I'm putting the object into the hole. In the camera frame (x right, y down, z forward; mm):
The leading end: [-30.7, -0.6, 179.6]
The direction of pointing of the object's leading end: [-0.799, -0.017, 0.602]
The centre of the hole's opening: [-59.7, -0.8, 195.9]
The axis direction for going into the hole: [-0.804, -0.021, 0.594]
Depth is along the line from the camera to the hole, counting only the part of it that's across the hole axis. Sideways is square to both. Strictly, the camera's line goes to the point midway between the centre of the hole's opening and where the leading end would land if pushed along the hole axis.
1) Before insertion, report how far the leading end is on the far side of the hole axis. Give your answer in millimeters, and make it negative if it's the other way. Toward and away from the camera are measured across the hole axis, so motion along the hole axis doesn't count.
4.1
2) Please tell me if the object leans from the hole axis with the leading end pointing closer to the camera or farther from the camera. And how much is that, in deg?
1 degree farther
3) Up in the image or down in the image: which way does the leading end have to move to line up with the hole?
Down
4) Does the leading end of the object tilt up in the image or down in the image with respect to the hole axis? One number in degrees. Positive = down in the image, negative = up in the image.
0
